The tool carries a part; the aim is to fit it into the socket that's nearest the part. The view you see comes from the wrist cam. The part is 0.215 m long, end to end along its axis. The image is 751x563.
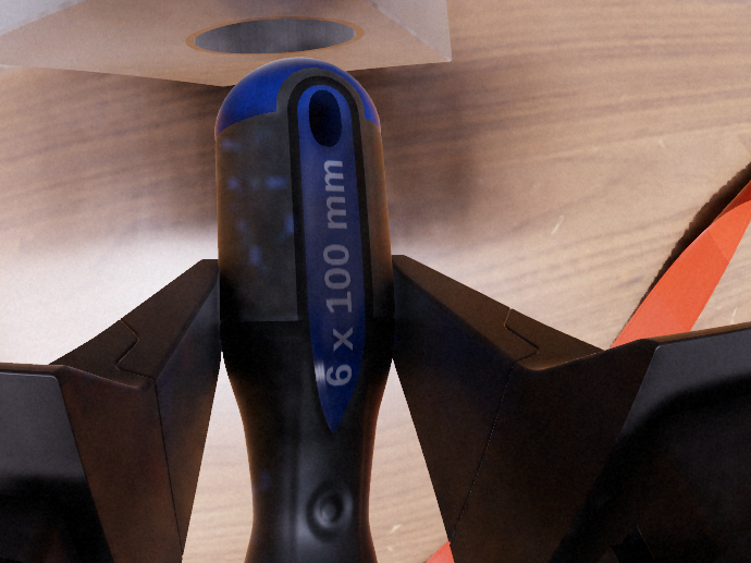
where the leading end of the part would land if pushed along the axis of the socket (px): (291, 38)
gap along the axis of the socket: 7.3 mm
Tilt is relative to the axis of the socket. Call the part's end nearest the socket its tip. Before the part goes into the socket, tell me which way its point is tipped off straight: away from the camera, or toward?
Away
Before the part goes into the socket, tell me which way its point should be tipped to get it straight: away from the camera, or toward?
Toward
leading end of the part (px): (293, 71)
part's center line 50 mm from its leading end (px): (307, 309)
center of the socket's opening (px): (275, 38)
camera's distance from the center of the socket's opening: 12.1 cm
